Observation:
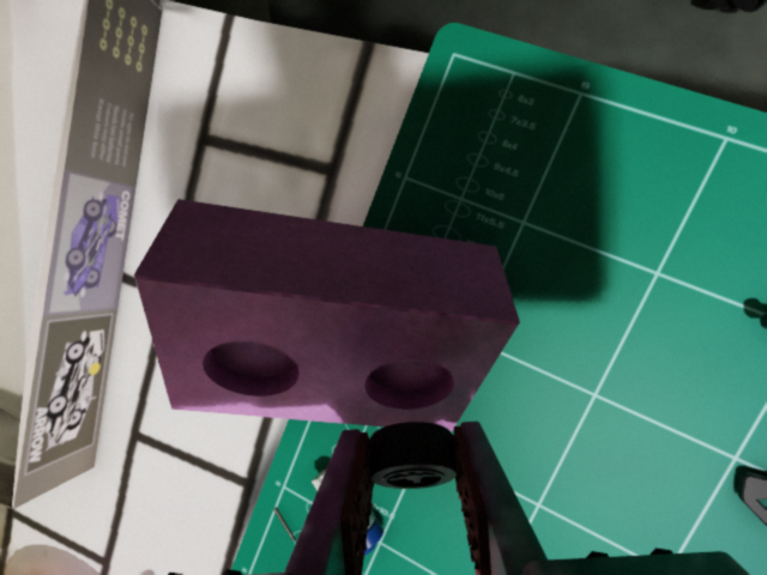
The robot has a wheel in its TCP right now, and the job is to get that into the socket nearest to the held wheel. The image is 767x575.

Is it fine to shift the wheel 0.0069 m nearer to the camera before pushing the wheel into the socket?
No. Tilt the wheel's back end 7 degrees nearer to the camera, pivoting on its leading end. Then make that move, and guide it straight in.

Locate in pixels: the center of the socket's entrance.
(409, 386)

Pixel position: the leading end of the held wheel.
(410, 437)

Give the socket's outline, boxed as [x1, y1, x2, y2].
[364, 359, 454, 409]

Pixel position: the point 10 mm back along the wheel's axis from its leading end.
(413, 473)

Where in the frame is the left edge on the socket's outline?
(364, 388)

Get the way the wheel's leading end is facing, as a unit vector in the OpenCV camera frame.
[-0.03, -0.78, 0.63]

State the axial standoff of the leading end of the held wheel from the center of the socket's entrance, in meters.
0.0126

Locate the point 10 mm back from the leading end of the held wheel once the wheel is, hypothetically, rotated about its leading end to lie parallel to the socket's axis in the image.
(413, 472)

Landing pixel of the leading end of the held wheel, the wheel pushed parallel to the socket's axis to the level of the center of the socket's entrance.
(408, 398)
